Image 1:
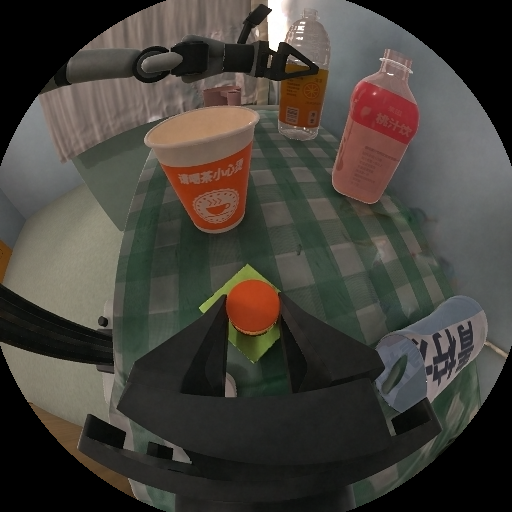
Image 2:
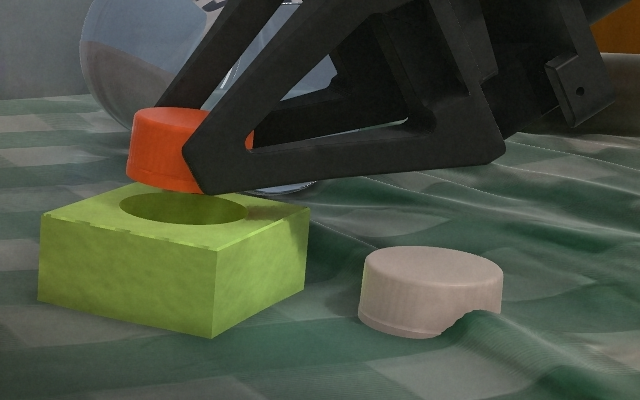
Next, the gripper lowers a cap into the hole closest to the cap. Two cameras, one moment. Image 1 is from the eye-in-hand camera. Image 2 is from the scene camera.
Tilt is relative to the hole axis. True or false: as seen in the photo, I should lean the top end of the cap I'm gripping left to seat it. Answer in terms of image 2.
True
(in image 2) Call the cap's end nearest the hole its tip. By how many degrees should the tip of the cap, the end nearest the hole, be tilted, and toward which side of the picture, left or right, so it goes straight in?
3° to the right
